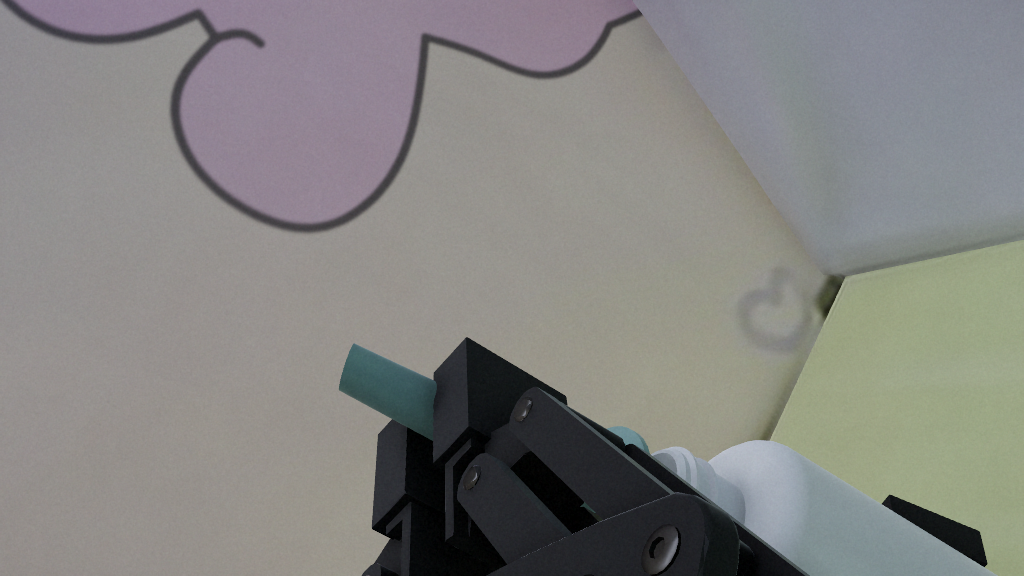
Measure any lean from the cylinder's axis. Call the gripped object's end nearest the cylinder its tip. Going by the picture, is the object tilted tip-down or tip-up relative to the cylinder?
tip-up

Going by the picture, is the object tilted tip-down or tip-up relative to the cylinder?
tip-up

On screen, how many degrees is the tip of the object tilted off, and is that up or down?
4°, up

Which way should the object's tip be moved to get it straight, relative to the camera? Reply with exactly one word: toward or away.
toward

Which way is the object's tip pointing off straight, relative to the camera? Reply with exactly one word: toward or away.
away

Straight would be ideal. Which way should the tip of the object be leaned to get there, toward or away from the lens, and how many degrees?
Toward the lens, 13°
